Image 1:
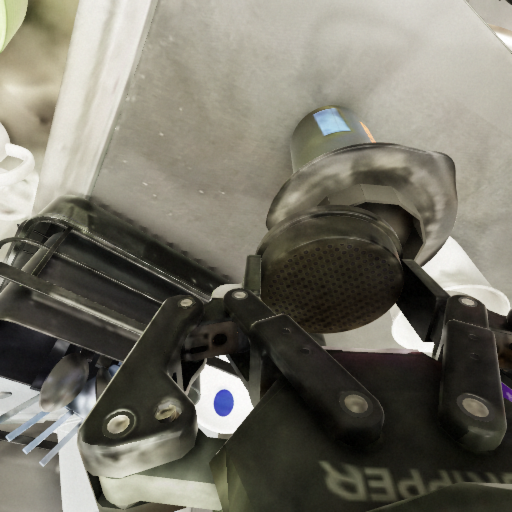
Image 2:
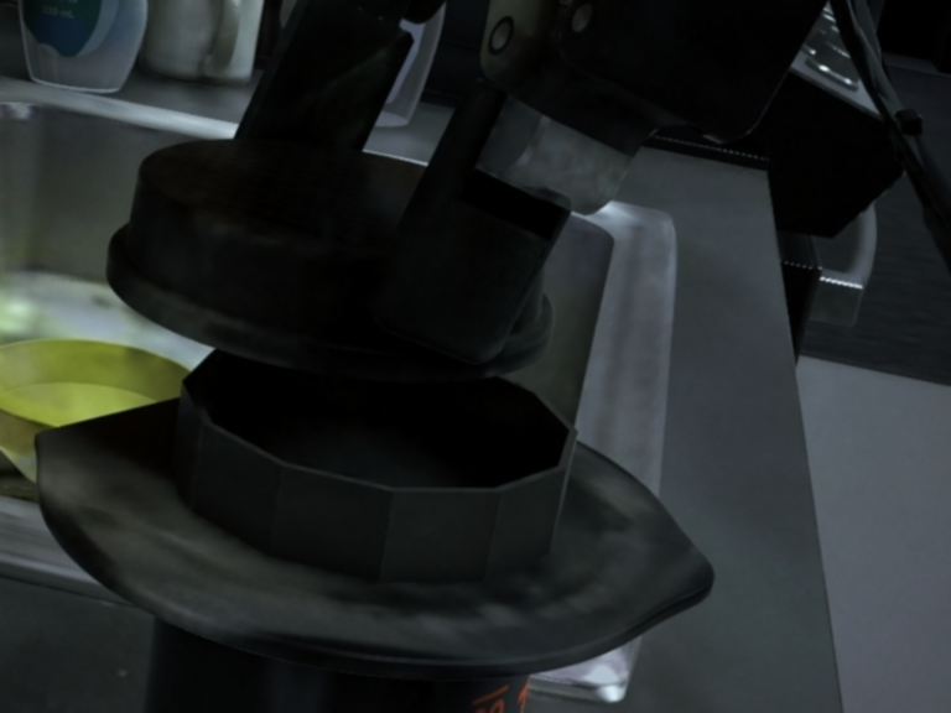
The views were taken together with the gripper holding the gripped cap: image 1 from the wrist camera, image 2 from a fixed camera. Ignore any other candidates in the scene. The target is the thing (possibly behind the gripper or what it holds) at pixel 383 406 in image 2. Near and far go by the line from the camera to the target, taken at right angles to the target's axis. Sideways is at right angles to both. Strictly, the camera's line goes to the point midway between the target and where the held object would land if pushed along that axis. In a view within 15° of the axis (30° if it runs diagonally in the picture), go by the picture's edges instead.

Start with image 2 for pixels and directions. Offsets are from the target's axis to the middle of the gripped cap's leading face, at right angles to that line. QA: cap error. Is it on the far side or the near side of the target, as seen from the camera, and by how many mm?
Far side, 18.3 mm
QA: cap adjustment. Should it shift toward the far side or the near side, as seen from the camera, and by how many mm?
Near side, 18.3 mm
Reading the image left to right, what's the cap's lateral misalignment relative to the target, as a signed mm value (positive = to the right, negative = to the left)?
-10.9 mm
